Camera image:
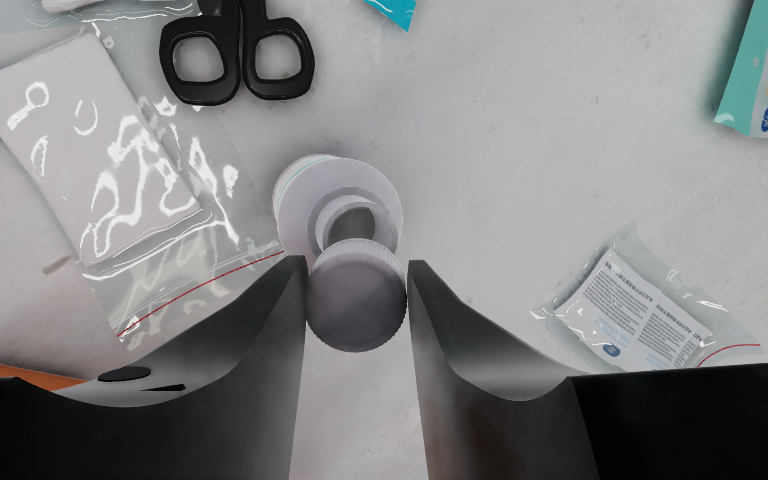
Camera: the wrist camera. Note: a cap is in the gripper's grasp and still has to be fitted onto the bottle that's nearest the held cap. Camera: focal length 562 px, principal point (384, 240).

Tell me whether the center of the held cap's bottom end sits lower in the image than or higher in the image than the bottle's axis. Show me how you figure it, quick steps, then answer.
Leading end at (357, 285), bottle at (360, 239)
Gap along the axis ≈ 3.2 mm
Pushed straight on, it lands at (355, 282)
Its miss has a component of 42.3 px down in the image
Scale that way ≈ 3.29 px/mm
Offset = 42.3 / 3.29 = 12.9 mm
Answer: Lower
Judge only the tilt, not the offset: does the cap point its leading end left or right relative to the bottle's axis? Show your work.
Leading end at (357, 285)
20 mm back along its center line: (354, 304)
If it were straight, that would be at (371, 304)
The difference has a component of 16.2 px left
At about 3.8 px/mm, that's 16.2 / 3.8 = 4.3 mm
Its rear end leans asin(4.3 / 20) = 12° that way, so its leading end points right
Answer: Right
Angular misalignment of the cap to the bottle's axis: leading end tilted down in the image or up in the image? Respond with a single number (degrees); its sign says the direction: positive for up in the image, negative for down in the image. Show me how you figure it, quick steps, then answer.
Leading end at (357, 285)
20 mm back along its center line: (354, 304)
If it were straight, that would be at (371, 304)
The difference has a component of 1.0 px up in the image
At about 3.72 px/mm, that's 1.0 / 3.72 = 0.3 mm
Its rear end leans asin(0.3 / 20) = 1° that way, so its leading end points down in the image
Answer: -1
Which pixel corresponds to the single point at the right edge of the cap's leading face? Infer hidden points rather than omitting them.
(405, 284)
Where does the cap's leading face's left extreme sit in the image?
(309, 285)
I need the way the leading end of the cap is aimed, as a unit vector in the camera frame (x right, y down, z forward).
[-0.01, -0.17, 0.99]
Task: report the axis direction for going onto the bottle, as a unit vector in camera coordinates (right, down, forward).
[-0.23, -0.17, 0.96]
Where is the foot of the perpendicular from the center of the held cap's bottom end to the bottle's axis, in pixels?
(362, 241)
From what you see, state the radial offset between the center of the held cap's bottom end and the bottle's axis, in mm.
13.0 mm
